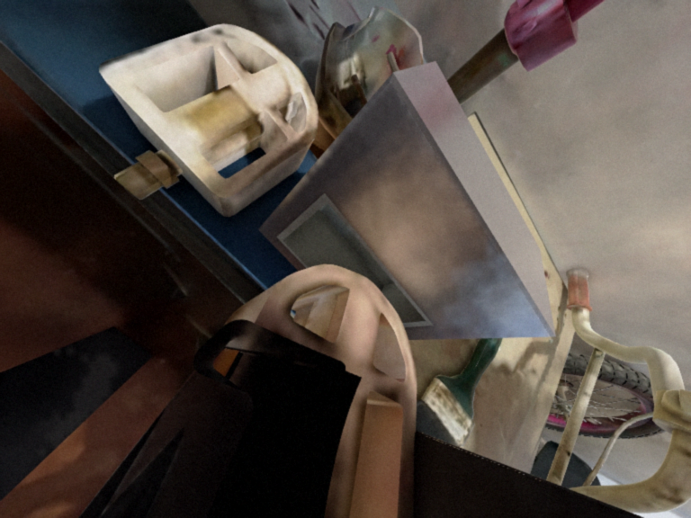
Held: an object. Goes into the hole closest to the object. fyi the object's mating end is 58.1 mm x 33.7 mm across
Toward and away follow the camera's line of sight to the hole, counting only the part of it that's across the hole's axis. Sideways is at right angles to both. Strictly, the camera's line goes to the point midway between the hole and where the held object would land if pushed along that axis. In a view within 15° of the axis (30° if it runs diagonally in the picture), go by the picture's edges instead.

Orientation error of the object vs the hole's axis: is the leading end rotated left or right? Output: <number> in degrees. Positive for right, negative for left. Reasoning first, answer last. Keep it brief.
Leading end at [340, 293]
20 mm back along its center line: [325, 341]
If it were straight, that would be at [312, 334]
The difference has a component of 13.9 px right
At about 2.9 px/mm, that's 13.9 / 2.9 = 4.8 mm
Its back end leans asin(4.8 / 20) = 14° that way, so its leading end points left
Final answer: -14
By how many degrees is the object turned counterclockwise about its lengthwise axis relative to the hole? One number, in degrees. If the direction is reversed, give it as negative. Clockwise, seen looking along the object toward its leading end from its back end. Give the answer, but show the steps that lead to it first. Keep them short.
Across its leading end, its midline runs from [322, 280] to [356, 304]
Matched to the hole, that would run from [322, 280] to [356, 304]
So it's rolled about 0°
Final answer: 0
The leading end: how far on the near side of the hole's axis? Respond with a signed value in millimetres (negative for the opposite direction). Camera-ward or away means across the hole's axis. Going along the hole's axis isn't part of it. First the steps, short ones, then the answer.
Leading end at [340, 293], hole at [350, 278]
Gap along the axis ≈ 9.3 mm
Pushed straight in, it lands at [350, 277]
Its miss has a component of 0.8 px to the near side
Scale that way ≈ 1.36 px/mm
Offset = 0.8 / 1.36 = 0.6 mm
Final answer: +0.6
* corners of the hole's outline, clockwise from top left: [282, 240], [327, 202], [425, 320], [364, 326]
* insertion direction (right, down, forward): [0.46, -0.62, 0.64]
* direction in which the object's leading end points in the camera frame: [0.24, -0.73, 0.64]
